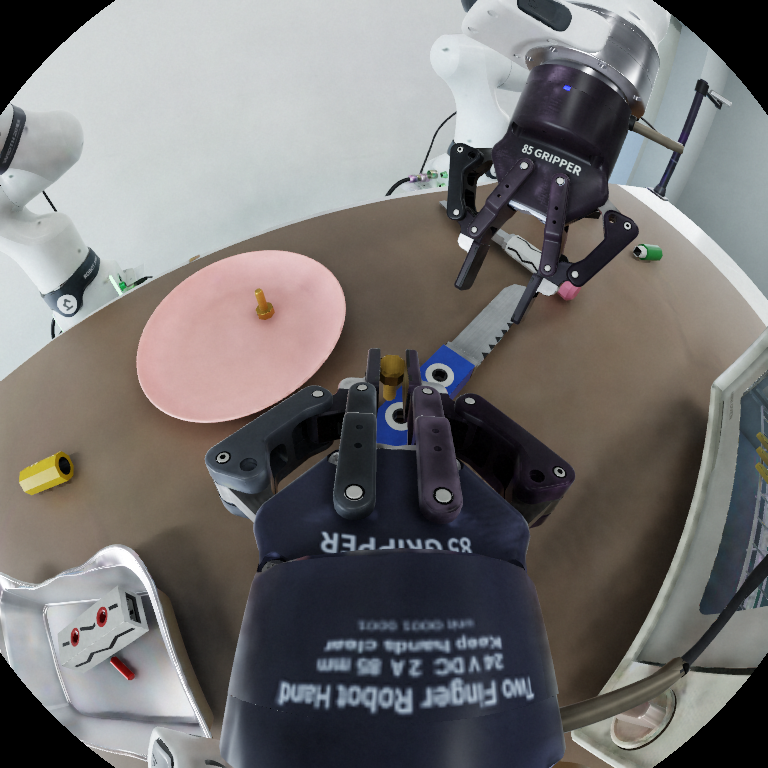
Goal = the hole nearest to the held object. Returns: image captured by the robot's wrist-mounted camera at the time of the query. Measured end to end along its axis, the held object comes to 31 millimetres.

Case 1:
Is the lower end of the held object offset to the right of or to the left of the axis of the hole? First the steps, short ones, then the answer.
Leading end at (389,396), hole at (400,415)
Gap along the axis ≈ 19.4 mm
Pushed straight in, it lands at (388,411)
Its miss has a component of 13.0 px to the left
Scale that way ≈ 1.51 px/mm
Offset = 13.0 / 1.51 = 8.6 mm
=> Left
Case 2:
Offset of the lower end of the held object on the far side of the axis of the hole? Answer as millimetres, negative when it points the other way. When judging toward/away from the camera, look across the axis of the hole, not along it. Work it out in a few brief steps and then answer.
Leading end at (389,396), hole at (400,415)
Gap along the axis ≈ 19.4 mm
Pushed straight in, it lands at (388,411)
Its miss has a component of 3.3 px further from the camera
Scale that way ≈ 1.34 px/mm
Offset = 3.3 / 1.34 = 2.5 mm
=> 2.5
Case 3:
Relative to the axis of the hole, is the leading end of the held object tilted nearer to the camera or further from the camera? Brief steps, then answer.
If it were straight, the held object would be seen about 30° from end-on
It's seen about 35° from end-on
Its tail end leans 35 - 30 = 5° further from the camera, so its leading end points nearer to the camera
=> Nearer
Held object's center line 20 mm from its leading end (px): (391,376)
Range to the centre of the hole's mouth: 21.4 cm
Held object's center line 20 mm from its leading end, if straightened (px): (390,379)
